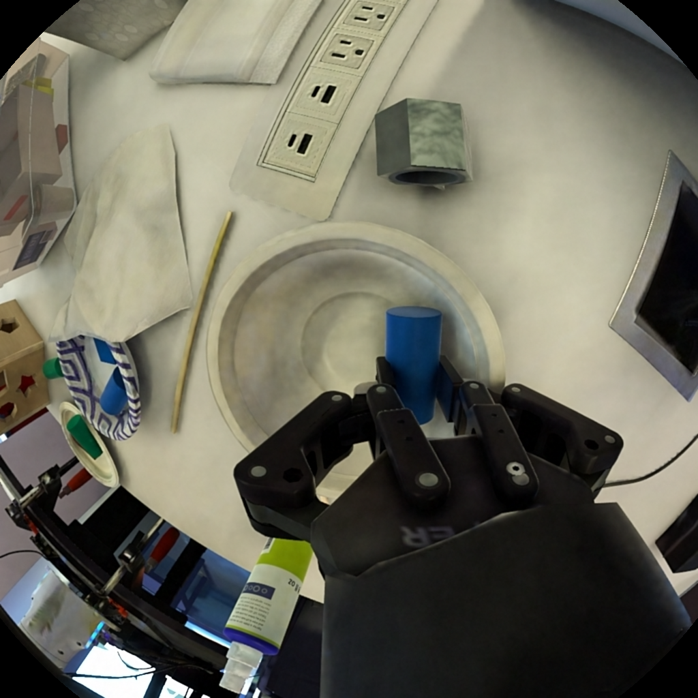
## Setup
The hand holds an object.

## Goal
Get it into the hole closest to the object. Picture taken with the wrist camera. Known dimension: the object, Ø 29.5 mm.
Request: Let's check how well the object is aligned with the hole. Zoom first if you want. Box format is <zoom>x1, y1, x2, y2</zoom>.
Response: <zoom>210, 100, 560, 450</zoom>
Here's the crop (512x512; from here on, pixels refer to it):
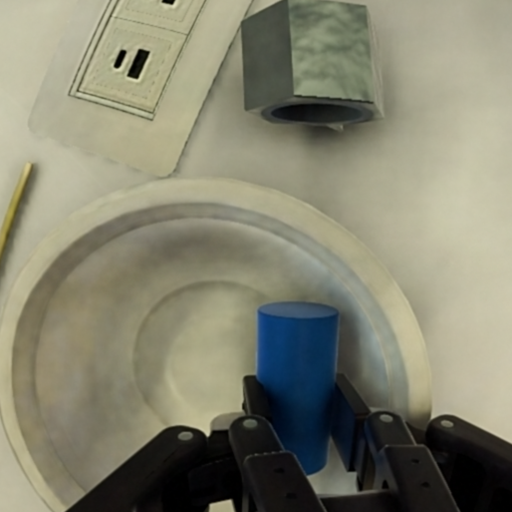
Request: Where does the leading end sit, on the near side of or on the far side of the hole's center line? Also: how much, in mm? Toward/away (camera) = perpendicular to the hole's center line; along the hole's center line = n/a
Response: Far side, 2.0 mm
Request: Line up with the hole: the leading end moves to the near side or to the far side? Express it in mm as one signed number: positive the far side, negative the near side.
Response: -2.0
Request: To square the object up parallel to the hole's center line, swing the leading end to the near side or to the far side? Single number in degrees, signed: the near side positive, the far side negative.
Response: 0.6
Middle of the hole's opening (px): [317, 113]
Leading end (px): [298, 308]
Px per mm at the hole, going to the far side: 0.6
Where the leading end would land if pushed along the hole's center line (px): [297, 114]
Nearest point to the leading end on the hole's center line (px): [317, 310]
